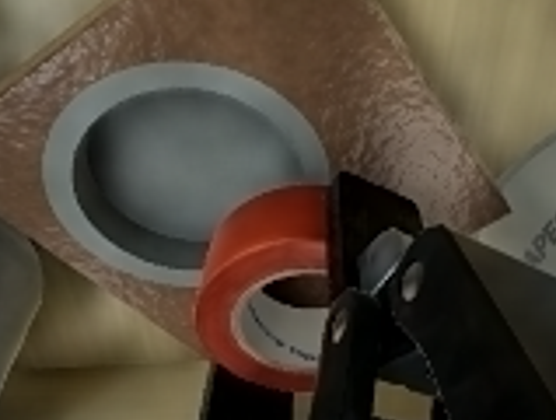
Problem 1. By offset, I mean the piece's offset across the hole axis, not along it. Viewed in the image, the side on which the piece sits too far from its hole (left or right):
Right

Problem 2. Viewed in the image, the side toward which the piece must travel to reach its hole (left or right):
Left

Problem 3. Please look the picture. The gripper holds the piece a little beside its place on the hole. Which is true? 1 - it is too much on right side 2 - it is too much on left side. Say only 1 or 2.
1

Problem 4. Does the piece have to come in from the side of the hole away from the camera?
Yes

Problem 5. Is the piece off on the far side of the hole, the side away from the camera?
Yes

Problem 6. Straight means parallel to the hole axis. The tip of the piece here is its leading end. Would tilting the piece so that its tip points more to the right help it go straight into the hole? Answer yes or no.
no

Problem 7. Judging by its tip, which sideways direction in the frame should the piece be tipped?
Left

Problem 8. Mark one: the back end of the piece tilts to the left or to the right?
left
